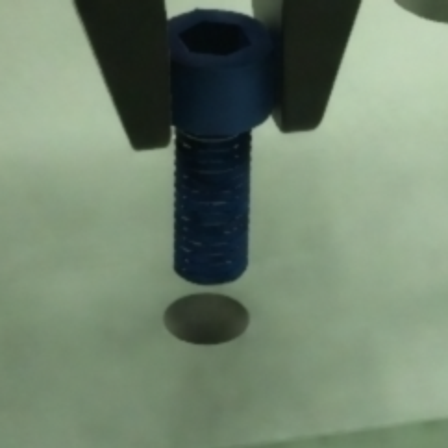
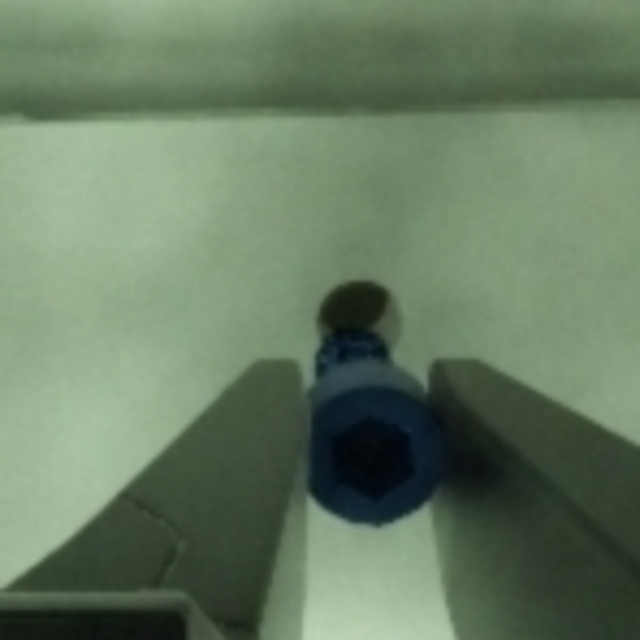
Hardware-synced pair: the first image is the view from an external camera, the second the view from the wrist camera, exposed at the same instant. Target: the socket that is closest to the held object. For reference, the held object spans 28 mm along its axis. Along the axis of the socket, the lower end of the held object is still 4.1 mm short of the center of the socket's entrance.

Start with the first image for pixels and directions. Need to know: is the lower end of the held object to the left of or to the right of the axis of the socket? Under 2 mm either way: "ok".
ok
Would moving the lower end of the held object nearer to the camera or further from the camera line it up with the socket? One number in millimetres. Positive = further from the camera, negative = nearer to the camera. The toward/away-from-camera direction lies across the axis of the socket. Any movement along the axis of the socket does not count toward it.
-3.4
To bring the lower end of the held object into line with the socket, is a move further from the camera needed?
no
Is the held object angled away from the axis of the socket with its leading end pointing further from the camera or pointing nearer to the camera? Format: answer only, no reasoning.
nearer
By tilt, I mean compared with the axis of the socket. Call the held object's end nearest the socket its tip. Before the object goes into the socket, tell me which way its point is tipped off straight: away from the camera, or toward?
Toward
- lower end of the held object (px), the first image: [210, 267]
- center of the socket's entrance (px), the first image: [206, 318]
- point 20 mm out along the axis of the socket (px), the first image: [206, 161]
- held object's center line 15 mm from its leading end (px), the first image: [213, 146]
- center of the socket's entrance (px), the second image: [360, 322]
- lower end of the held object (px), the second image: [352, 361]
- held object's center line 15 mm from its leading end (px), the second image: [362, 408]
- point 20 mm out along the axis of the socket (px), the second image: [379, 371]
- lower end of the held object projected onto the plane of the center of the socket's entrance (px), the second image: [349, 352]
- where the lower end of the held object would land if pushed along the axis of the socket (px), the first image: [210, 298]
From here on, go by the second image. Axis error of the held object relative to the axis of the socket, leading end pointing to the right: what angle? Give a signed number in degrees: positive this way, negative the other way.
+1
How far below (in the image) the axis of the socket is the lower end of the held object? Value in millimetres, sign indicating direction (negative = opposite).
+3.2
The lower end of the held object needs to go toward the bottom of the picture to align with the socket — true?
no
